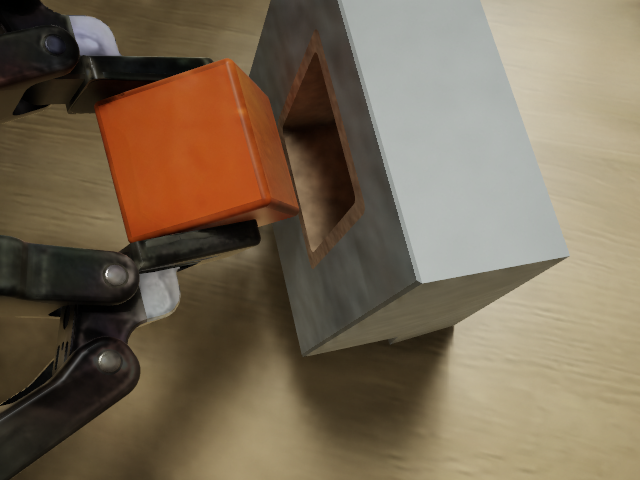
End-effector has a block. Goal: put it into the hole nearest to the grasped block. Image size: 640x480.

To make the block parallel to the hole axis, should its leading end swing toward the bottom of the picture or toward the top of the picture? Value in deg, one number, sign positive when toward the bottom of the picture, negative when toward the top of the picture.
11
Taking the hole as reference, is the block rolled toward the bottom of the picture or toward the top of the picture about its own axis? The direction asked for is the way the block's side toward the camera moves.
down
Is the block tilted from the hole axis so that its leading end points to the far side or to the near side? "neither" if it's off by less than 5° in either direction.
near side
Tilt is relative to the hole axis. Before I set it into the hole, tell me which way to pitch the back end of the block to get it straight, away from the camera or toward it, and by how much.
Toward the camera by 26°
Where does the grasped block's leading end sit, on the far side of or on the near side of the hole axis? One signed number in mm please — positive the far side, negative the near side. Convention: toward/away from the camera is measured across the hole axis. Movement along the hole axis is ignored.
2.9
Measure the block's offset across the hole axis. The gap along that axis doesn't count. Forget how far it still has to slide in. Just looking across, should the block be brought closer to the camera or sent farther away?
closer
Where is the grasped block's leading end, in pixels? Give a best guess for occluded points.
(270, 142)
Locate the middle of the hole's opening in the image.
(313, 159)
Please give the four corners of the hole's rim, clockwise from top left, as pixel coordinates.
(316, 48), (356, 200), (311, 253), (281, 128)
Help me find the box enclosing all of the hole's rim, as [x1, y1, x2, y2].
[281, 48, 356, 253]
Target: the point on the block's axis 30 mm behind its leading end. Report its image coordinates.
(171, 173)
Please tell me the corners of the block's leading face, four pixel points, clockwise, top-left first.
(231, 54), (269, 94), (301, 214), (271, 204)
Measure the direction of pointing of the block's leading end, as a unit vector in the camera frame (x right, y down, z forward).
[0.95, -0.27, -0.15]
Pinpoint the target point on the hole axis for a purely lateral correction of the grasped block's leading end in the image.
(275, 163)
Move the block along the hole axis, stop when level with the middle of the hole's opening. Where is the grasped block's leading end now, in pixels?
(308, 139)
